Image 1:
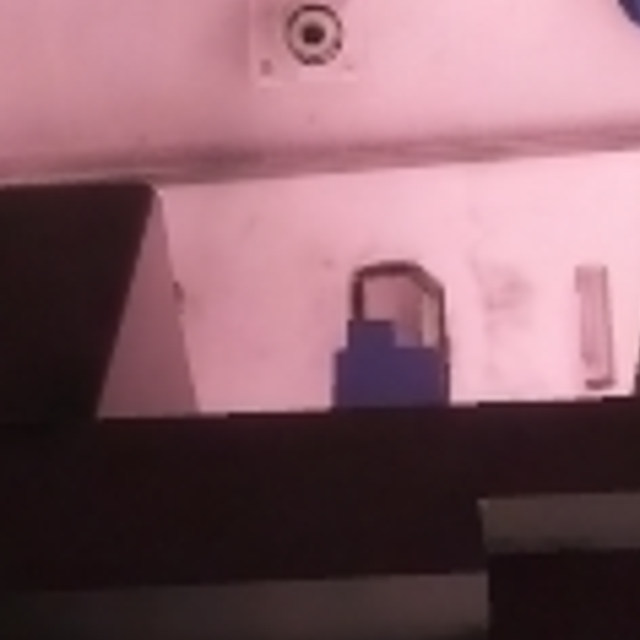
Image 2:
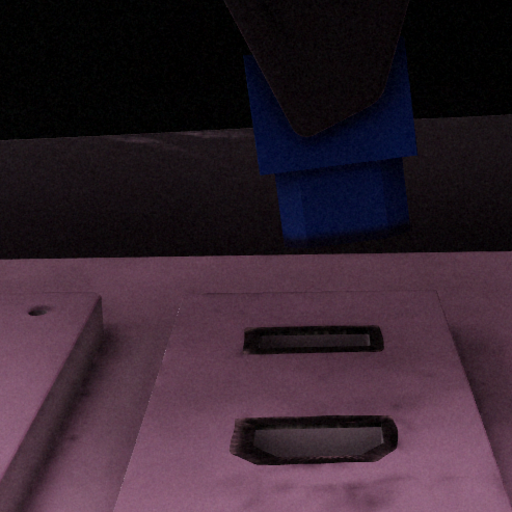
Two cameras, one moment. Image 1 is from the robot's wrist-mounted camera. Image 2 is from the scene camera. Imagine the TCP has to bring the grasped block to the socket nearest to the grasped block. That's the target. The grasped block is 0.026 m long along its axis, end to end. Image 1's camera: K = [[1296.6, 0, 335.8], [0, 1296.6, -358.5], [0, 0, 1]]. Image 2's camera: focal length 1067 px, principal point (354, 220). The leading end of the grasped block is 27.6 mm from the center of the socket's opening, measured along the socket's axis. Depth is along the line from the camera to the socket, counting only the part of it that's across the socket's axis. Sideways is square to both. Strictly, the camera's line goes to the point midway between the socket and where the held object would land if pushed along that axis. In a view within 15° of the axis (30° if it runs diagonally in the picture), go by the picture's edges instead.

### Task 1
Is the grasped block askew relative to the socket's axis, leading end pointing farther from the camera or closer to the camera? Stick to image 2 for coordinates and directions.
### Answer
Closer
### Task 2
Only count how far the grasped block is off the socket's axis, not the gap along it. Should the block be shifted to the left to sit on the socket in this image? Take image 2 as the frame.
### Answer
Yes
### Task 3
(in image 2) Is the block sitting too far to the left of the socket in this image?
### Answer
No
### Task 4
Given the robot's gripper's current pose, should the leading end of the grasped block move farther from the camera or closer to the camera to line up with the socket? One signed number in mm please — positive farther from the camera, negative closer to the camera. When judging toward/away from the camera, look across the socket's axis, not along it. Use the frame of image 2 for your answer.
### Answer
-6.2
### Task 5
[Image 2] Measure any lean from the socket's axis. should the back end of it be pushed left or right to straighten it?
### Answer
right
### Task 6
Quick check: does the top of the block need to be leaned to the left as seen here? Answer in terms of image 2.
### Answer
No.
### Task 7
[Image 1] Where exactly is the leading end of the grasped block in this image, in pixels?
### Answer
(386, 392)
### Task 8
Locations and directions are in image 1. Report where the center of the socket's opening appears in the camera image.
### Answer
(401, 344)
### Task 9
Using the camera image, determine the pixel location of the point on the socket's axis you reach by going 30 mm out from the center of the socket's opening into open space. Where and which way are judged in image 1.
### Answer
(442, 434)
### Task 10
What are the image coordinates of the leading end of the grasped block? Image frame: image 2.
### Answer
(347, 237)
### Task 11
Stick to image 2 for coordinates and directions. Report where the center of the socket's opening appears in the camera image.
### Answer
(318, 439)
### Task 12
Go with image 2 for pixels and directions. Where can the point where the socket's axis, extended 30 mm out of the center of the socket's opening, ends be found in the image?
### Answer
(315, 234)
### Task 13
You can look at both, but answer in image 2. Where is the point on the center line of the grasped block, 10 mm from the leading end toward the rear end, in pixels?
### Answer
(338, 166)
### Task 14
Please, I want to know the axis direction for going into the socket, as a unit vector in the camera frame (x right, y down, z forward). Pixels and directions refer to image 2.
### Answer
[0.00, 0.96, 0.27]
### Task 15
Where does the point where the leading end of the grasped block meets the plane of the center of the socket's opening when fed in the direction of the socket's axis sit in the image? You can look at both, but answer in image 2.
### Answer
(348, 419)
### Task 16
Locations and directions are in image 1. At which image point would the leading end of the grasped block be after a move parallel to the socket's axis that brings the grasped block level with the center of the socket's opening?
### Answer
(357, 315)
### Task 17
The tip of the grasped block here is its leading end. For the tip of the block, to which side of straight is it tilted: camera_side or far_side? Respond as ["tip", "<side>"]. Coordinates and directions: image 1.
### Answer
["tip", "camera_side"]
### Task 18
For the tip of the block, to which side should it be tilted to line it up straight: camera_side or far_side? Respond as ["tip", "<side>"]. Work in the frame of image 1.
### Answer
["tip", "far_side"]
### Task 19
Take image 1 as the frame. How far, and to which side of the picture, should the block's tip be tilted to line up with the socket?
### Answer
9° to the left
